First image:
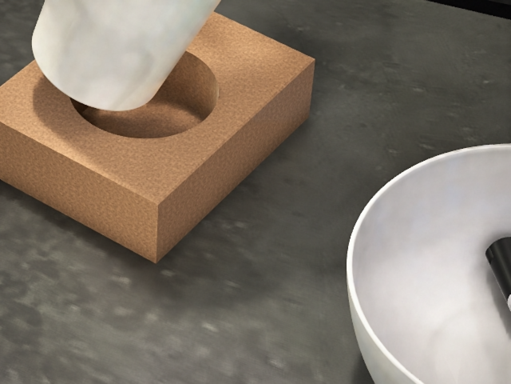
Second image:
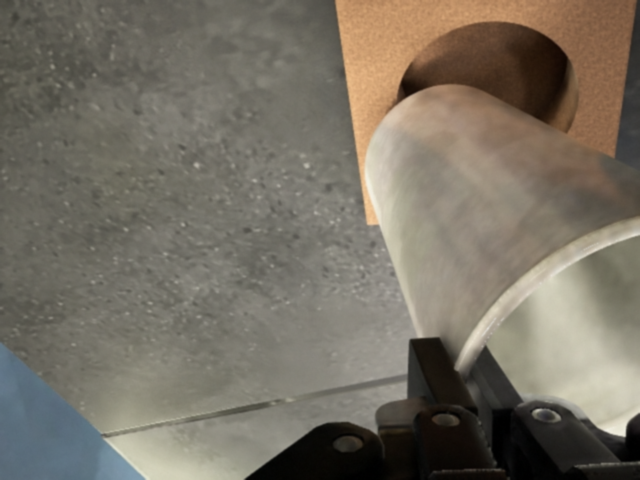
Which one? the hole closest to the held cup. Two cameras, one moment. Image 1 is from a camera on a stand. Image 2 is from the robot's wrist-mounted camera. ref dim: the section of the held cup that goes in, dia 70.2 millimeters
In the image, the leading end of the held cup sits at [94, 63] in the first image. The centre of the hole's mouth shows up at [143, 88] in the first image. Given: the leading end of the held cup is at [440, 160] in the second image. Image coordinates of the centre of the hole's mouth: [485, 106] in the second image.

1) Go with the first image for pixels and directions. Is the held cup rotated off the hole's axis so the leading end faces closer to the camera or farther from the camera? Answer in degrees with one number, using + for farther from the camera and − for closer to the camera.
3

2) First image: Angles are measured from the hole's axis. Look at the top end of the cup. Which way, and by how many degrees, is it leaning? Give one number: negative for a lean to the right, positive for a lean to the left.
-21°
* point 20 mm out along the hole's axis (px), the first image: [144, 56]
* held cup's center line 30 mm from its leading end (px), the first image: [117, 19]
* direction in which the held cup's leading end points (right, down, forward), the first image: [-0.42, 0.64, 0.64]
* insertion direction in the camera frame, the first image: [-0.06, 0.73, 0.68]
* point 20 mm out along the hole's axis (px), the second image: [487, 132]
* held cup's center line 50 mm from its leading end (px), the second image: [483, 211]
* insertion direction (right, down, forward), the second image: [0.13, -0.65, 0.75]
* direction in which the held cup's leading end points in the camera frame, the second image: [-0.16, -0.46, 0.87]
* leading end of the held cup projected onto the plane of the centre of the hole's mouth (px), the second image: [440, 139]
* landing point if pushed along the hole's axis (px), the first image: [94, 88]

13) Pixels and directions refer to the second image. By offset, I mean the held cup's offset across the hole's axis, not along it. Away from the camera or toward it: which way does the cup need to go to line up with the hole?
toward

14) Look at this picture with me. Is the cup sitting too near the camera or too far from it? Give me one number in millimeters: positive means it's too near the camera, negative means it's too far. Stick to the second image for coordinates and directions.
-14.6 mm
